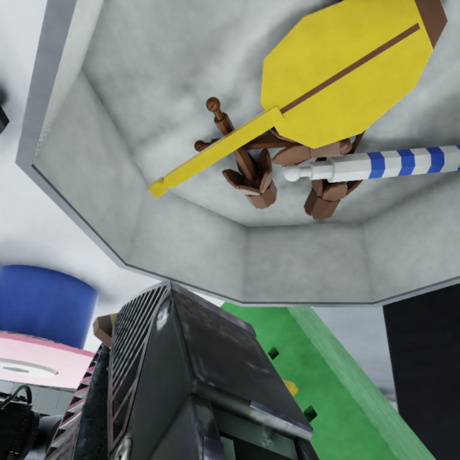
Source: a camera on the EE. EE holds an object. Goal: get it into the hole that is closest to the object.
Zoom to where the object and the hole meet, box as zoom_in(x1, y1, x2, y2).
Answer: zoom_in(250, 330, 350, 430)
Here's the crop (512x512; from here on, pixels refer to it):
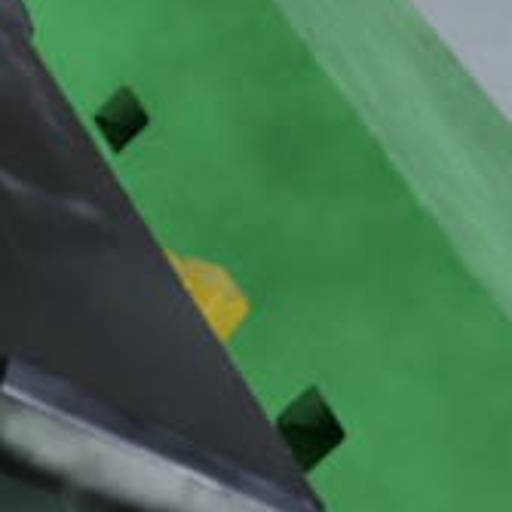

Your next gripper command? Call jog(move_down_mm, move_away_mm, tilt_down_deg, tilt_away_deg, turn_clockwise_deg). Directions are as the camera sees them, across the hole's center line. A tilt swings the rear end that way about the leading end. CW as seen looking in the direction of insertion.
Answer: jog(7.8, -1.7, 0, -7, 8)
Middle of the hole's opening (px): (309, 428)
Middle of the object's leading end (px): (222, 307)
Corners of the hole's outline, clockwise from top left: (272, 420), (313, 381), (347, 436), (305, 476)
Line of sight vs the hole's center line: 30°
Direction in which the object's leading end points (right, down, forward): [0.73, 0.44, 0.52]

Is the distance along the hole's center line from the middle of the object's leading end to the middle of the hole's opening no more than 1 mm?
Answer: No
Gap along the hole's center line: 15.4 mm
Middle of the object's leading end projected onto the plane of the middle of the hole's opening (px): (308, 335)
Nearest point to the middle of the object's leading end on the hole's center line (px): (220, 405)
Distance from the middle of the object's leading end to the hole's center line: 8.0 mm
